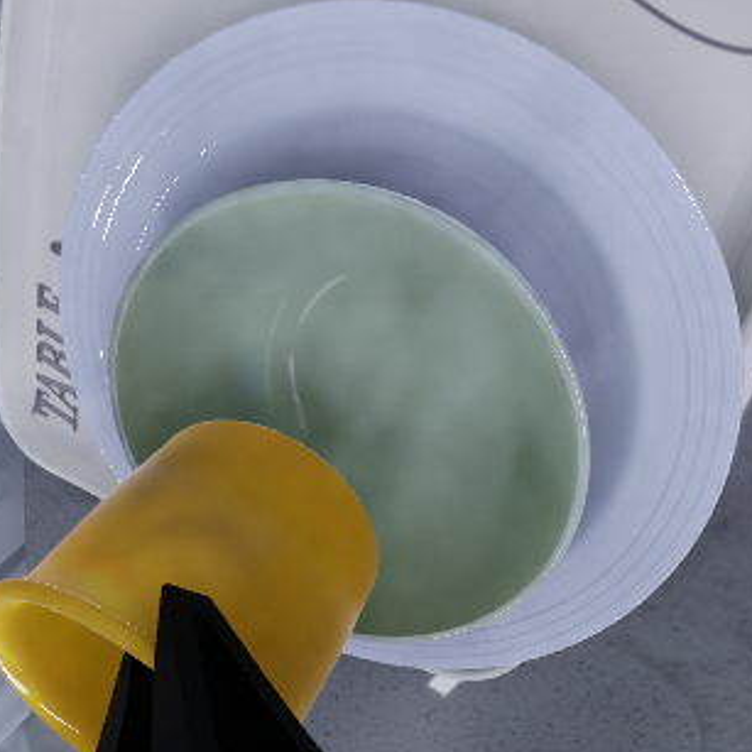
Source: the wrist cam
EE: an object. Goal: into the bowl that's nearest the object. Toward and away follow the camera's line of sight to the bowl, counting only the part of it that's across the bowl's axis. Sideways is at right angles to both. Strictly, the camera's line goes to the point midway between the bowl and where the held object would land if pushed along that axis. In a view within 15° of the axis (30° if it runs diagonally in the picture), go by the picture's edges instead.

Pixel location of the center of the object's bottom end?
[264, 524]
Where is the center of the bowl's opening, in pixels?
[321, 446]
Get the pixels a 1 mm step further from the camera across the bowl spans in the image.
3.1
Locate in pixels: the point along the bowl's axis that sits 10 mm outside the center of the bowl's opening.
[306, 464]
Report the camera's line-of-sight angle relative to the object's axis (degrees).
50
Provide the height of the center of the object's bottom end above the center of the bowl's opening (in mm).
11.6
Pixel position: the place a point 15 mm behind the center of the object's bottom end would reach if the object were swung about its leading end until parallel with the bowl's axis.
[238, 555]
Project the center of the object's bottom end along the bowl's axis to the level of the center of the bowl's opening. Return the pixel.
[282, 501]
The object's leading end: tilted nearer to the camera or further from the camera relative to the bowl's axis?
Nearer
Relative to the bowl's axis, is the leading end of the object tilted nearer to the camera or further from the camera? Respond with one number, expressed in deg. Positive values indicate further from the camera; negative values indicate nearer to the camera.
-6
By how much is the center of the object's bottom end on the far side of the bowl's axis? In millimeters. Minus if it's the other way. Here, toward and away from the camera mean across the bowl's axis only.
24.2
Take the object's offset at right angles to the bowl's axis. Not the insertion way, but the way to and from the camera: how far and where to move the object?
24.2 mm closer to the camera
